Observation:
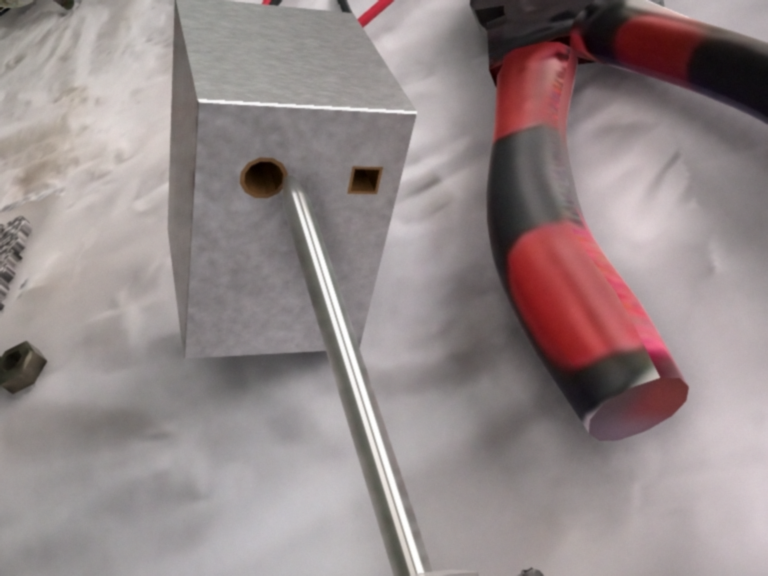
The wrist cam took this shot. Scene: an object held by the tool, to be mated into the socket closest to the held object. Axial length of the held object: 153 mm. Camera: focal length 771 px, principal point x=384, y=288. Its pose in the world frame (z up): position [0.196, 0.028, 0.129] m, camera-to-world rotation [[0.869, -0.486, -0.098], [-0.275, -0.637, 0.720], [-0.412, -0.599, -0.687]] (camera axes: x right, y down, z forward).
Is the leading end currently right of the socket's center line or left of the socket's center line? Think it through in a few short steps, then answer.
Leading end at x=289, y=180, socket at x=263, y=178
Gap along the axis ≈ 3.0 mm
Pushed straight in, it lands at x=286, y=171
Its miss has a component of 23.4 px right
Scale that way ≈ 5.45 px/mm
Offset = 23.4 / 5.45 = 4.3 mm
Answer: right

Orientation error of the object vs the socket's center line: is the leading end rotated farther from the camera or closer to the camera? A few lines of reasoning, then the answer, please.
If it were straight, the object would be seen about 34° from end-on
It's seen about 44° from end-on
Its rear end leans 44 - 34 = 10° farther from the camera, so its leading end points closer to the camera
Answer: closer

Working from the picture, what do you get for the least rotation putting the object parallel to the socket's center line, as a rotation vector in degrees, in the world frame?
[-9, 0, 3]

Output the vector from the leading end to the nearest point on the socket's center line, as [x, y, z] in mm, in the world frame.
[-4.1, 0.0, 1.1]

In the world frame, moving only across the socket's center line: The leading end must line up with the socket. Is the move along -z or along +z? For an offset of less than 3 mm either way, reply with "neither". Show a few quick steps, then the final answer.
Move right ≈ -4.3 mm, along [0.96, 0.00, -0.27]
Move farther from the camera ≈ 0.0 mm, along [-0.27, 0.00, -0.96]
z: -4.3 × -0.27 + 0.0 × -0.96 = 1.2 mm
Answer: neither

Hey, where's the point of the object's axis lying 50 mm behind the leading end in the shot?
x=363, y=414

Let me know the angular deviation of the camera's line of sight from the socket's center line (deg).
33°

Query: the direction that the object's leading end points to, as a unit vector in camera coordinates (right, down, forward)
[-0.28, -0.75, 0.59]
